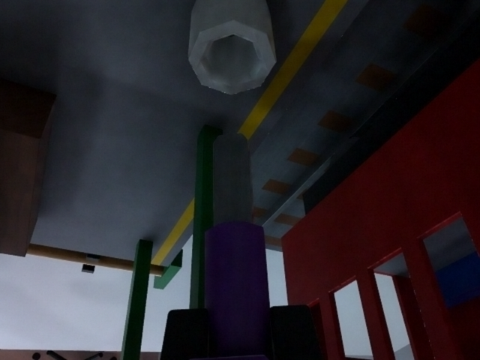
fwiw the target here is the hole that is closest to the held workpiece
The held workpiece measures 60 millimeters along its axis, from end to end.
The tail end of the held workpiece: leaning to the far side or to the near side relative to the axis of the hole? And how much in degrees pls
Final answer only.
7° to the far side

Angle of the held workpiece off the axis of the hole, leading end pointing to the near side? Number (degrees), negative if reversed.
7

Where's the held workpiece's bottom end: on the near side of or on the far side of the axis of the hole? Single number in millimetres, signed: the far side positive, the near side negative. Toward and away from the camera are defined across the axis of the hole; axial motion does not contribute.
4.9

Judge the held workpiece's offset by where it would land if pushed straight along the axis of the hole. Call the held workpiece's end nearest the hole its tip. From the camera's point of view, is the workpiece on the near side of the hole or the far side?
The far side.

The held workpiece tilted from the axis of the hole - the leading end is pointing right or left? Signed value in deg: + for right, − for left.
-1

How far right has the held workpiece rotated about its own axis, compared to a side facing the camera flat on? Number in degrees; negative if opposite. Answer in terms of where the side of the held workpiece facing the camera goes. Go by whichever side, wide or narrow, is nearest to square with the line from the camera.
-6
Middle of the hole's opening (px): [232, 61]
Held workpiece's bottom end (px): [231, 140]
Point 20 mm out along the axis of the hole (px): [233, 112]
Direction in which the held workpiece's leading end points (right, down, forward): [-0.04, -0.86, 0.51]
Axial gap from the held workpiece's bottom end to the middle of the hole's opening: 24.4 mm
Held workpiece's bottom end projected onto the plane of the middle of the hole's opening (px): [230, 75]
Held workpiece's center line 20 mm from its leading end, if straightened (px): [233, 210]
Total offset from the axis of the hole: 4.9 mm
